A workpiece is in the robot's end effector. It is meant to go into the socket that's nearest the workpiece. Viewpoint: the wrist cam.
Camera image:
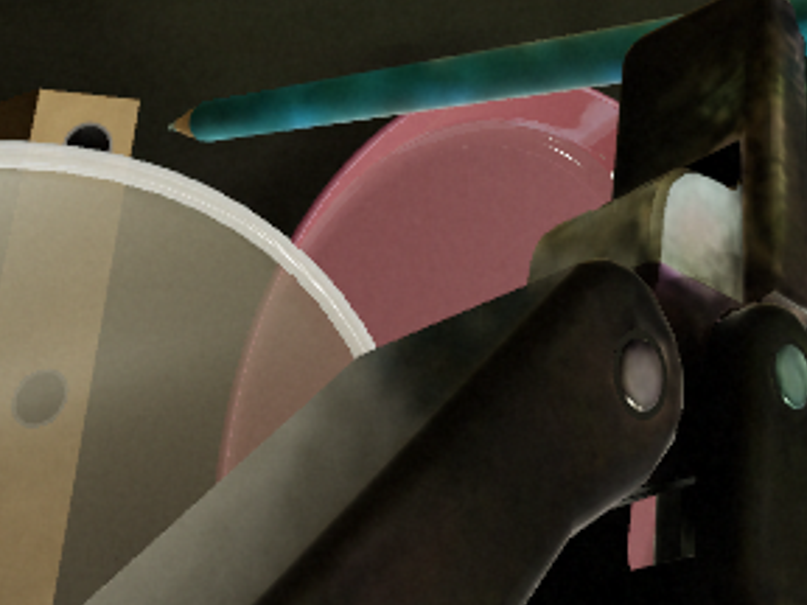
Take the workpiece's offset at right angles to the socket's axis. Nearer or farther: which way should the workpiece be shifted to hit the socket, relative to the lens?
Nearer
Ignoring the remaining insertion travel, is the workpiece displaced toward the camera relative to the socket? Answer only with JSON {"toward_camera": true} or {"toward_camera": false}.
{"toward_camera": false}
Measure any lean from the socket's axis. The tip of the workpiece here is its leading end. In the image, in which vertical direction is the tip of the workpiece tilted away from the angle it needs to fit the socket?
Up
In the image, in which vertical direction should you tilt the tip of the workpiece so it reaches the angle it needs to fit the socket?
Down
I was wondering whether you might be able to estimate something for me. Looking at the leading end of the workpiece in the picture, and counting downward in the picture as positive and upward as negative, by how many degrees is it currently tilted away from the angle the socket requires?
-3°
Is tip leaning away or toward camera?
away
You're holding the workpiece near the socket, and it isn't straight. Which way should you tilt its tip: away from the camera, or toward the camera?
toward
